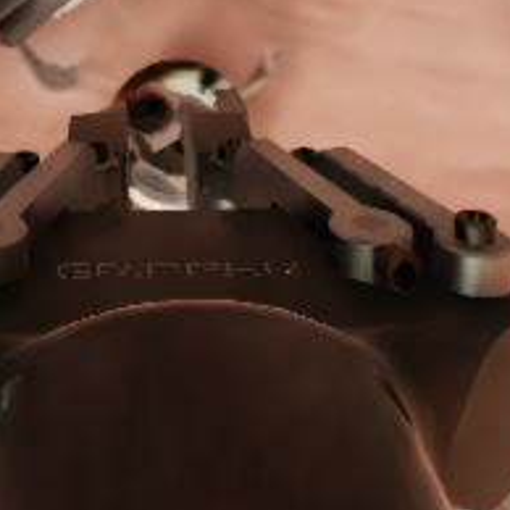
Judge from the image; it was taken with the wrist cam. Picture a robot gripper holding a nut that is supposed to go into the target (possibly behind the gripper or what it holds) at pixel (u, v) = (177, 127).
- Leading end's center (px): (151, 126)
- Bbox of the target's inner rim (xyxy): [129, 80, 225, 175]
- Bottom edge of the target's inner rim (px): (178, 176)
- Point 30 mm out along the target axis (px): (170, 98)
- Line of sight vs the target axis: 13°
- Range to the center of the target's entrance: 24.1 cm
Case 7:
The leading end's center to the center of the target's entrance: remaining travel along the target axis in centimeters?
Unclear when looking along the axis: roughly 0.00 to 0.80 cm. A side view would help.
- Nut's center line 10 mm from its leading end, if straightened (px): (148, 117)
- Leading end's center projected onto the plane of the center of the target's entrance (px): (152, 129)
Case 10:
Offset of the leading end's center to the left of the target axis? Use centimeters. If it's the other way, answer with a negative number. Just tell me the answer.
+0.64
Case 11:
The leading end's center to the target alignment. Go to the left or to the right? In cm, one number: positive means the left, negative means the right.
-0.64
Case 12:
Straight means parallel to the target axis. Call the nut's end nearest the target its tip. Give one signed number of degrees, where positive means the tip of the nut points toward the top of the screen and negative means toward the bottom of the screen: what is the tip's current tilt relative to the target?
-15
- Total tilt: 16°
